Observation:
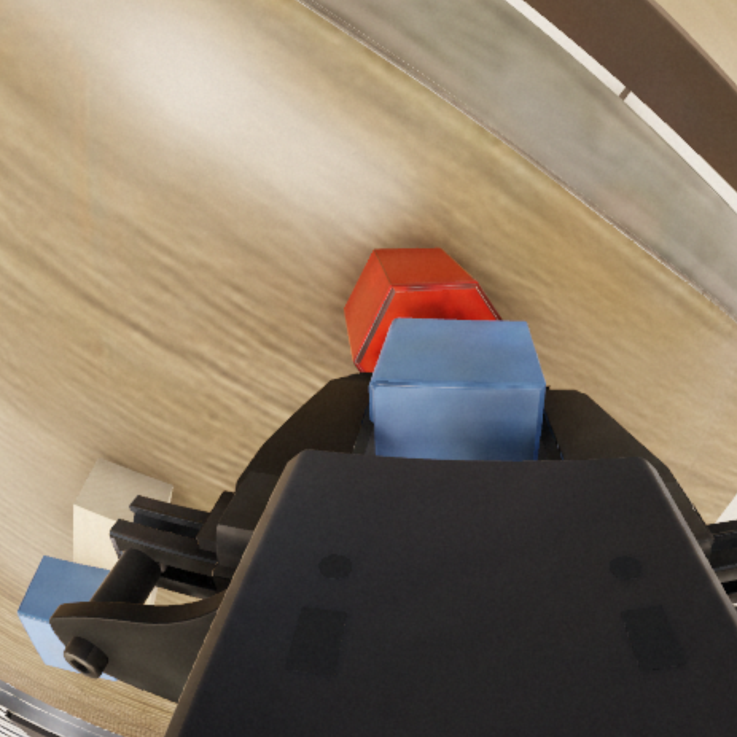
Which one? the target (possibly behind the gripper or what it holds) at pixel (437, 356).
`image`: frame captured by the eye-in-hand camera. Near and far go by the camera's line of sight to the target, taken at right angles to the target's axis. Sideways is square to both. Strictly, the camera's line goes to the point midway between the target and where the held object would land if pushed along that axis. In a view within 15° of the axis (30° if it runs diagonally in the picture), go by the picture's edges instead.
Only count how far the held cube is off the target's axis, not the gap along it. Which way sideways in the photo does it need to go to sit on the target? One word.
left
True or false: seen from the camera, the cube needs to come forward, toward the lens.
False
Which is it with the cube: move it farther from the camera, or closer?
Move it farther from the camera, 1 mm.
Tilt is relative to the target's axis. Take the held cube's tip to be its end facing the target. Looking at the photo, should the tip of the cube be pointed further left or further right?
It should be pointed further left.
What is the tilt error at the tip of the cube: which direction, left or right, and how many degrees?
Right, 13°
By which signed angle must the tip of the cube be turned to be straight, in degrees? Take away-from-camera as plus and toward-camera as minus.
-6°
